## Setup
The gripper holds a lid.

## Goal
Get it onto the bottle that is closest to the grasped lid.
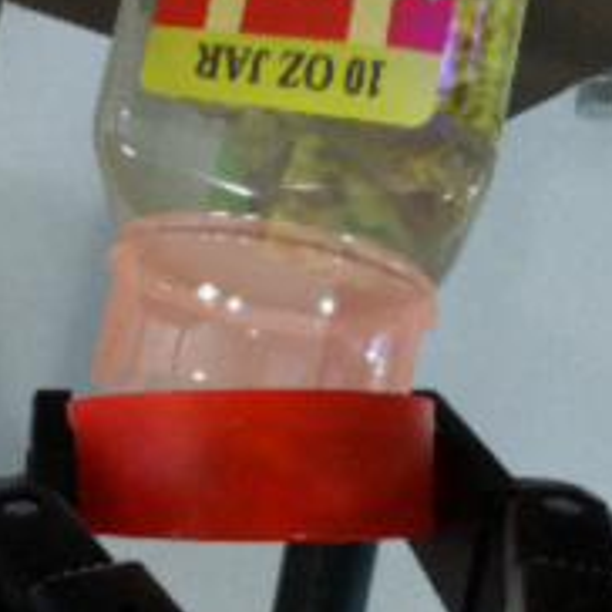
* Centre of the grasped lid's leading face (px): [244, 403]
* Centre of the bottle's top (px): [265, 297]
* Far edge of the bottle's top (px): [258, 331]
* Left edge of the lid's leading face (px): [68, 404]
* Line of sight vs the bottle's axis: 75.8°
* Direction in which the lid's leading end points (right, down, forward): [0.00, -1.00, 0.09]
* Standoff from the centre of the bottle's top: 17.3 mm
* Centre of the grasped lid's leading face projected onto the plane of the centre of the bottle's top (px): [267, 296]
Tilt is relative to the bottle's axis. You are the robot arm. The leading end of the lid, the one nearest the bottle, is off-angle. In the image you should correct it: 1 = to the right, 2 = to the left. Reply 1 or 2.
1
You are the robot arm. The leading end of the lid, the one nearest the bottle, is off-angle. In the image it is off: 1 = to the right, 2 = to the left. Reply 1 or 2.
2
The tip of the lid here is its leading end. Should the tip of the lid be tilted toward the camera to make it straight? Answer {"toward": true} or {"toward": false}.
{"toward": false}
